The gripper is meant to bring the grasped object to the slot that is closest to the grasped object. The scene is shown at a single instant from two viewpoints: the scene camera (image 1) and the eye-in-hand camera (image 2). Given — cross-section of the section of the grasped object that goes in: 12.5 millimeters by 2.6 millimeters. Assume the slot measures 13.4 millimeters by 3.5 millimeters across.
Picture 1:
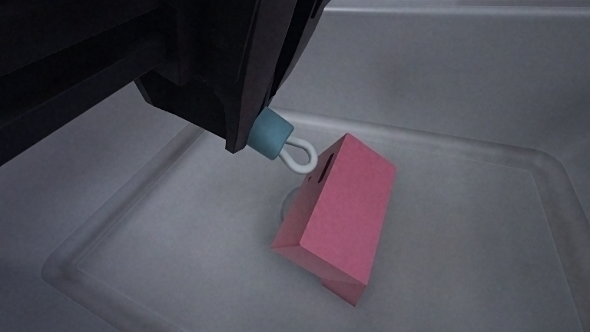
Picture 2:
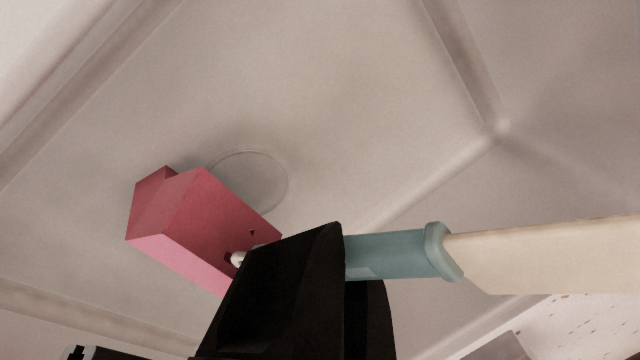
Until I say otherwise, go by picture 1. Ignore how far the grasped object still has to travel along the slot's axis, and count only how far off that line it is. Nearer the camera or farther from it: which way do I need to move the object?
Farther from it.
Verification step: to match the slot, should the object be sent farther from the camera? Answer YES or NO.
YES
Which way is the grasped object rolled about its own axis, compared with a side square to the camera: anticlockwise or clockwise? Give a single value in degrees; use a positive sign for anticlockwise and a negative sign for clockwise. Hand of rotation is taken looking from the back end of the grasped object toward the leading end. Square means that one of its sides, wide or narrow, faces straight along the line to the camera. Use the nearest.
+33.4
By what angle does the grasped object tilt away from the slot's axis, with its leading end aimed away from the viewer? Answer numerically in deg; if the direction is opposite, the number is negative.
+0.8
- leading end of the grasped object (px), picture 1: (315, 166)
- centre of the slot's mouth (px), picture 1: (326, 167)
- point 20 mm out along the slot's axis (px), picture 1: (278, 135)
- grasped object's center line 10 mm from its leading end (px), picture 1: (291, 149)
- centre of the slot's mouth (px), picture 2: (238, 264)
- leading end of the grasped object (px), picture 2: (237, 264)
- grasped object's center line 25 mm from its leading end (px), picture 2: (291, 260)
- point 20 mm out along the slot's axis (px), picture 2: (279, 260)
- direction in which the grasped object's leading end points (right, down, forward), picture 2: [-0.78, 0.18, 0.60]
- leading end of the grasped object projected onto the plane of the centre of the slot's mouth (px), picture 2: (229, 264)
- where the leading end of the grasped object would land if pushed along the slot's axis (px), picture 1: (325, 173)
